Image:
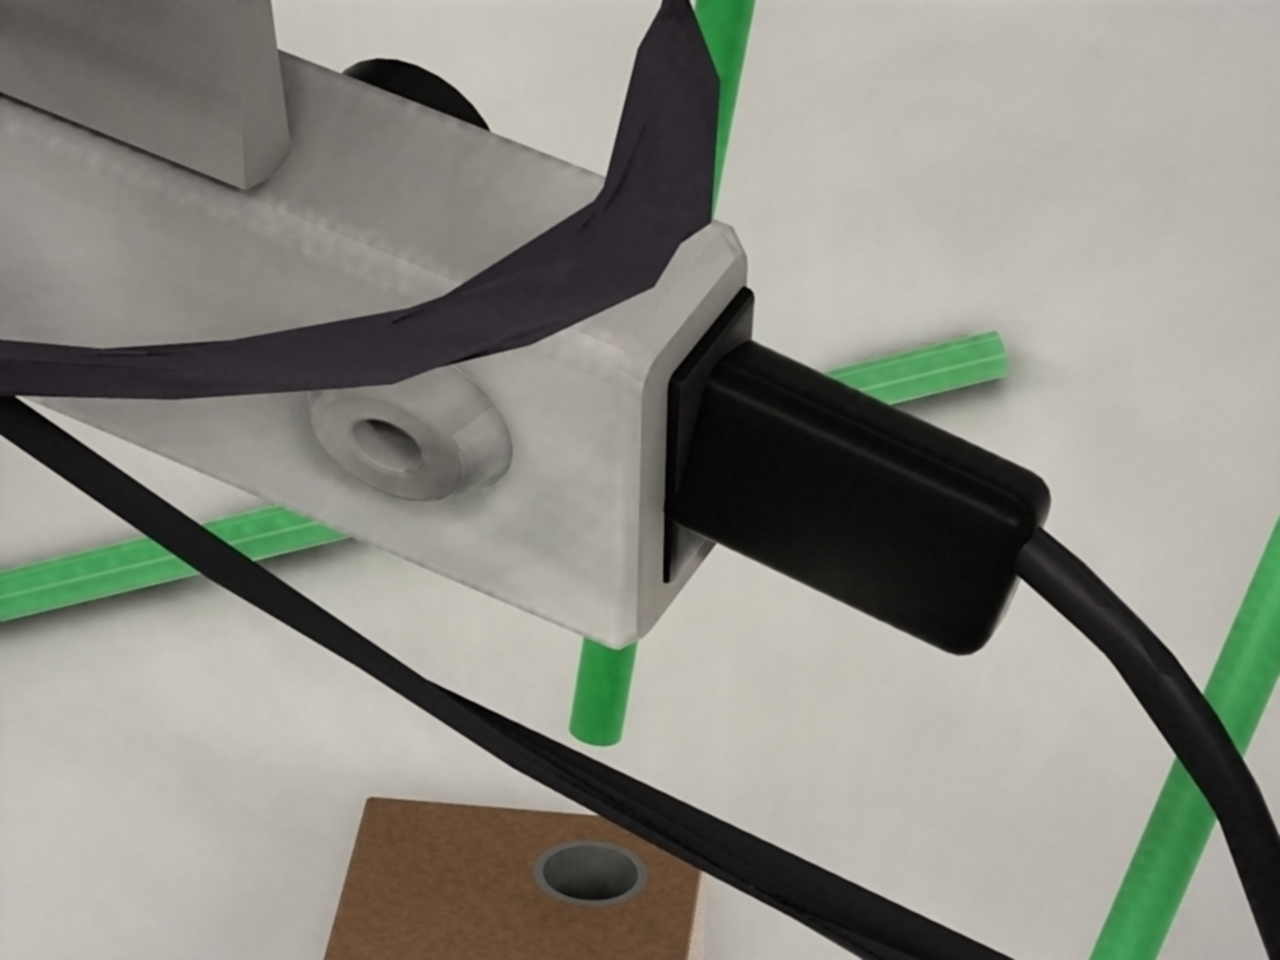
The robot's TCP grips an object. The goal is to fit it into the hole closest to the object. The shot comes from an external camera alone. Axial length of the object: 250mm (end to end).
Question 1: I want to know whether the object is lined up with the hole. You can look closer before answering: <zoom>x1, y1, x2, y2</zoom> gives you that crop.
<zoom>340, 590, 710, 960</zoom>
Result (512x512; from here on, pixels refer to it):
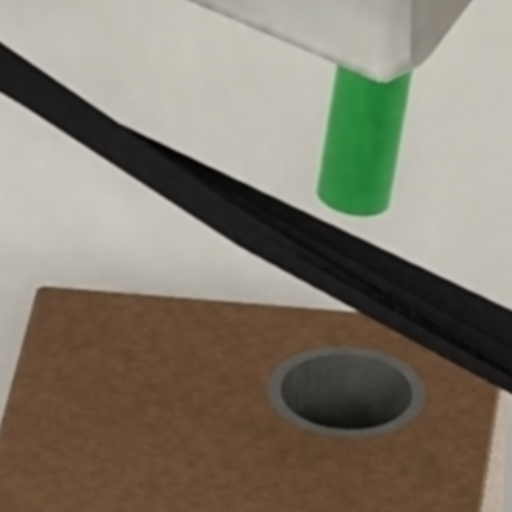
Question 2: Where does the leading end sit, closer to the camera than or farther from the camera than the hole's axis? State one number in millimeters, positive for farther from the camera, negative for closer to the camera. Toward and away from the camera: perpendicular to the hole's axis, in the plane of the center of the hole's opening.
2
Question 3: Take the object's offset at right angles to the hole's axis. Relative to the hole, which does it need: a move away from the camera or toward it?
toward
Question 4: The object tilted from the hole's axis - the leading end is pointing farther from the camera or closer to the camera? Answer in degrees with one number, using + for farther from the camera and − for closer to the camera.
-1.2
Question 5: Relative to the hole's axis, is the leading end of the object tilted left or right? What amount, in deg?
7.7 degrees left
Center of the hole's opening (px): (346,391)
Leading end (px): (353,195)
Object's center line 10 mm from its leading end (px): (369,111)
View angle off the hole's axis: 55.1 degrees
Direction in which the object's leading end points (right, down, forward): [-0.16, 0.86, 0.48]
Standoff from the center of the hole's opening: 22 mm
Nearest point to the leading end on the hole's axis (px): (352,207)
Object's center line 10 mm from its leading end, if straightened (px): (355,111)
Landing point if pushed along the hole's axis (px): (347,378)
